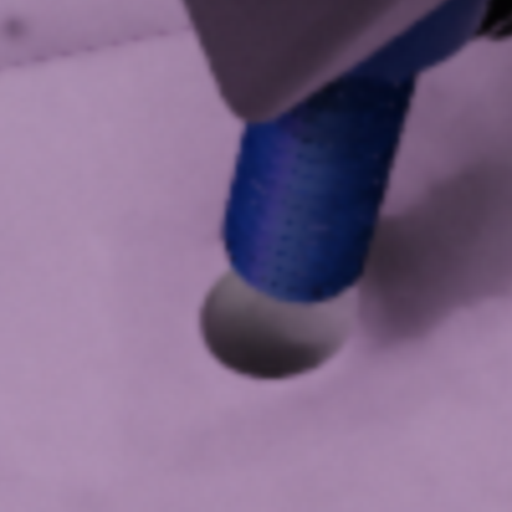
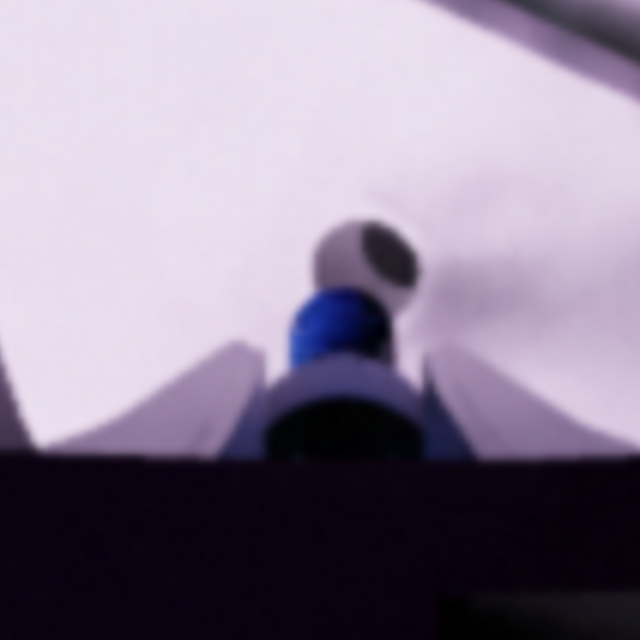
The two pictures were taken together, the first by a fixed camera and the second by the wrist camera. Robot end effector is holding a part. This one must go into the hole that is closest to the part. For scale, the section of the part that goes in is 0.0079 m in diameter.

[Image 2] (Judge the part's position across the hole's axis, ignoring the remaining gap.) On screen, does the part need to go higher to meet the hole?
Yes

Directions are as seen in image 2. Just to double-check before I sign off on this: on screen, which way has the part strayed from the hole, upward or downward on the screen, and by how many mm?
Downward, 3.0 mm

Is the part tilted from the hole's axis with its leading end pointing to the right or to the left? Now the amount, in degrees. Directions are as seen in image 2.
Left, 16.7°

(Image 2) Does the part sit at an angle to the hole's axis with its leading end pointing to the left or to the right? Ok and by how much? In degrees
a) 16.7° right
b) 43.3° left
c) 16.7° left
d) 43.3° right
c

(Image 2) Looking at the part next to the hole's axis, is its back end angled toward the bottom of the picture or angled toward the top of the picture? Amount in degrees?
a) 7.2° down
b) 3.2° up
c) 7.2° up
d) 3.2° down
a

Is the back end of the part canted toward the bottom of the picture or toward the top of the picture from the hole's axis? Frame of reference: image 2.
Down
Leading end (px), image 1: (293, 245)
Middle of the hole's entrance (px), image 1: (278, 311)
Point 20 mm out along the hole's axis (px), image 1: (217, 86)
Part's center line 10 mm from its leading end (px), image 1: (324, 121)
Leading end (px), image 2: (342, 332)
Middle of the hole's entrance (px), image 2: (365, 272)
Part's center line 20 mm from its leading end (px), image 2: (343, 433)
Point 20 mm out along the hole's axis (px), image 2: (287, 327)
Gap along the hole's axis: 8.8 mm
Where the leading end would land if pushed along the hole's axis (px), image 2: (374, 307)
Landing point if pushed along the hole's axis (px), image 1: (317, 338)

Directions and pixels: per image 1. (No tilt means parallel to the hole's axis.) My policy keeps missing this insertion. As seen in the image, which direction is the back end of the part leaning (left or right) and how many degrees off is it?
Right, 18.2 degrees

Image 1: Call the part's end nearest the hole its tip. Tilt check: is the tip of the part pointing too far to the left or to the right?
left
